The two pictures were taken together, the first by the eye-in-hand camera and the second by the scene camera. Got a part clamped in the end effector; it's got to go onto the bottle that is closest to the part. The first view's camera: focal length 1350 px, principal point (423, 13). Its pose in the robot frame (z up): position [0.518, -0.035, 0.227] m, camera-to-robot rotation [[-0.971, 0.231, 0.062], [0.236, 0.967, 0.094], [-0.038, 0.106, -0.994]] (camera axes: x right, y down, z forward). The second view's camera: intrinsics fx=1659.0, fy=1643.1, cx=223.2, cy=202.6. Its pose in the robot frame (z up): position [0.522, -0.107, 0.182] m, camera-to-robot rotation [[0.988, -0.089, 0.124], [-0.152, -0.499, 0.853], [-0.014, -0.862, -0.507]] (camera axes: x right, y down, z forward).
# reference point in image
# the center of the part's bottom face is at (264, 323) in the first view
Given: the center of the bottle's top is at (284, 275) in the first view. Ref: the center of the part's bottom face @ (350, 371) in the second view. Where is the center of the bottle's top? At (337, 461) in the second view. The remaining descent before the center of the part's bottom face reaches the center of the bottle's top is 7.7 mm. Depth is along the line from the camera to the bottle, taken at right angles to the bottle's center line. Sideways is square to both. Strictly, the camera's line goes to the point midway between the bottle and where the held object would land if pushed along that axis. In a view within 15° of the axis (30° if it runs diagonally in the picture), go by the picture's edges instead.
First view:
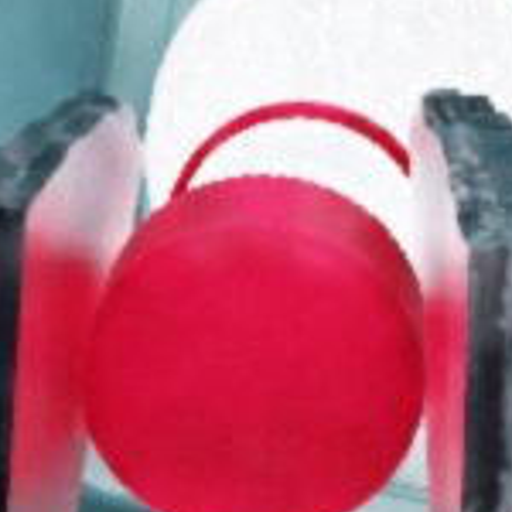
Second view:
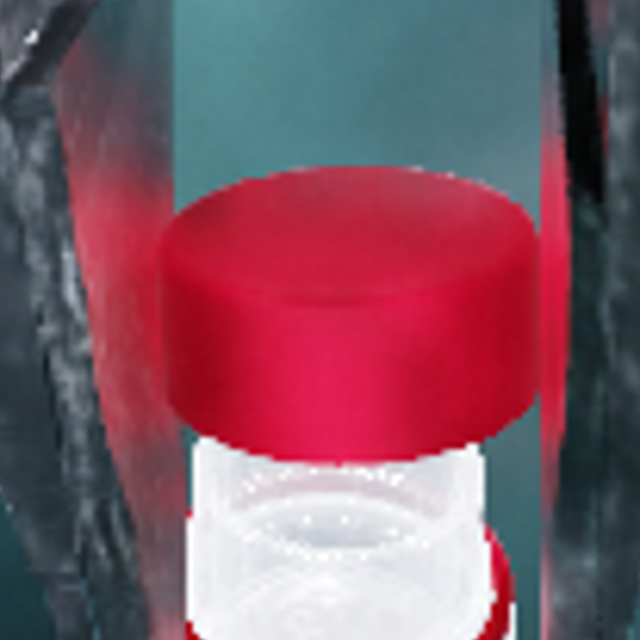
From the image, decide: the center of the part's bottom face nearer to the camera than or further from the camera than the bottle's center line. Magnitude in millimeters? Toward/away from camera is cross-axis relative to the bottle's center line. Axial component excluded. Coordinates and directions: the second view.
2.5 mm further
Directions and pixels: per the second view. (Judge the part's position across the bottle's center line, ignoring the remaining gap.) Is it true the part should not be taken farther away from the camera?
Yes
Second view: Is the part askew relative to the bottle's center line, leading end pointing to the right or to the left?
Right
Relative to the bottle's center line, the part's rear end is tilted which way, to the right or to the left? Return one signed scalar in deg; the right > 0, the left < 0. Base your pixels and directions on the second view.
-3.3
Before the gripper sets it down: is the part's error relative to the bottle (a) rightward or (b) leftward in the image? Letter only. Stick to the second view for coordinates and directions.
a
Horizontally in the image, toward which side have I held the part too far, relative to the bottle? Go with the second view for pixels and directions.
The right.
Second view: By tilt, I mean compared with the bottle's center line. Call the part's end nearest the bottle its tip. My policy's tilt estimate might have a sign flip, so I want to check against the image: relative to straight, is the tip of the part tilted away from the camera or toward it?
The tip is tilted toward the camera.
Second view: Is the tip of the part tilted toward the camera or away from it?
toward
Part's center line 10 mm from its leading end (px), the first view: (254, 375)
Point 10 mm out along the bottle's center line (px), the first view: (270, 306)
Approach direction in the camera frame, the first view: [0.04, -0.11, 0.99]
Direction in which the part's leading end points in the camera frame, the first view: [-0.02, -0.25, 0.97]
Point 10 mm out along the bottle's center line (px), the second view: (339, 366)
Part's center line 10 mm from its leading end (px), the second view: (346, 263)
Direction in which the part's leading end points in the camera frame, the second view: [0.06, 0.93, 0.37]
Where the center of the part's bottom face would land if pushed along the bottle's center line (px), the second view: (348, 443)
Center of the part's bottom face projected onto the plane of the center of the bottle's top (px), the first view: (276, 298)
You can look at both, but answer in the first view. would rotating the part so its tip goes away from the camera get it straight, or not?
yes
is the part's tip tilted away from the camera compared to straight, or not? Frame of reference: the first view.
no
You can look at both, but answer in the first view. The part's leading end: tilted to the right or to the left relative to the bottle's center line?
Left
